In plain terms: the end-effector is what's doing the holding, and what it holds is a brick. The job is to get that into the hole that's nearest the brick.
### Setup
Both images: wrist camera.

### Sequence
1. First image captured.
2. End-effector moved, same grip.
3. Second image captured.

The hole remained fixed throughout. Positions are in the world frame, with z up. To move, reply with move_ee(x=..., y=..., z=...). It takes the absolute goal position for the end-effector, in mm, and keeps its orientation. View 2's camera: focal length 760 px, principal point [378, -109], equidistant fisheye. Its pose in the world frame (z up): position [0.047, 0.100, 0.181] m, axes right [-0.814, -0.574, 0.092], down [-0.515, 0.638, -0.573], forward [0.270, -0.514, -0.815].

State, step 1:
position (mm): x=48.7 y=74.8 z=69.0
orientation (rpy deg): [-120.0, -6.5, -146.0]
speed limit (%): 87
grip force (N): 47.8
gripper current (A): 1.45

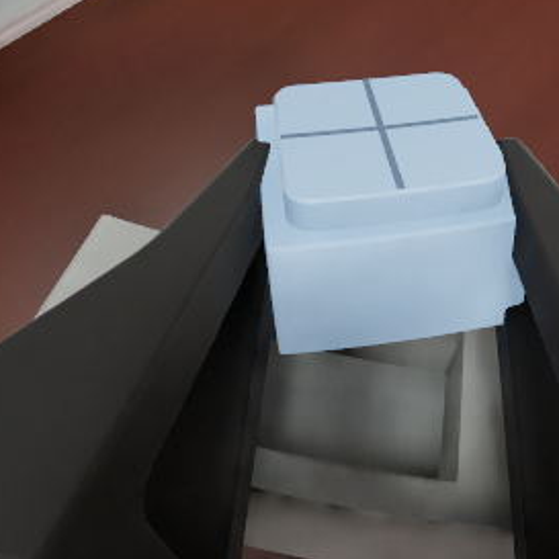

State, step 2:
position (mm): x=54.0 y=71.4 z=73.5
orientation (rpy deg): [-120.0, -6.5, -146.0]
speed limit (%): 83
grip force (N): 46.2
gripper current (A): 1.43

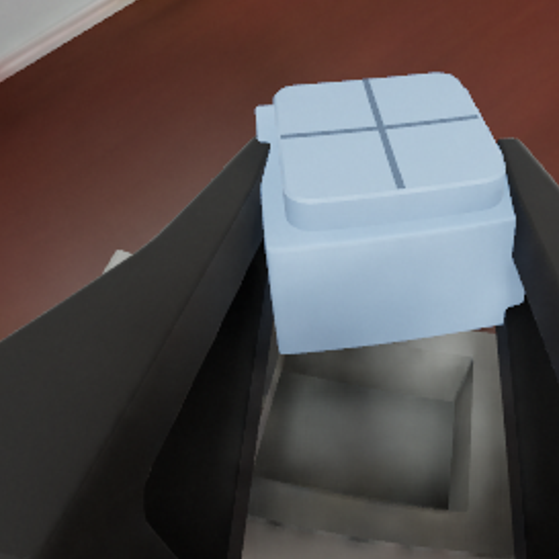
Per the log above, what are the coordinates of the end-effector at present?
x=54.0 y=71.4 z=73.5
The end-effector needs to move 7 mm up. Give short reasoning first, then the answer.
Now at x=54.0 y=71.4 z=73.5
Move by x=0.0 y=0.0 z=7.0
x: 54.0 + 0.0 = 54.0
y: 71.4 + 0.0 = 71.4
z: 73.5 + 7.0 = 80.5
=> move_ee(x=54.0, y=71.4, z=80.5)
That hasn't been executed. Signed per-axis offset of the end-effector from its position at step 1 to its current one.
x=5.3 y=-3.4 z=4.5
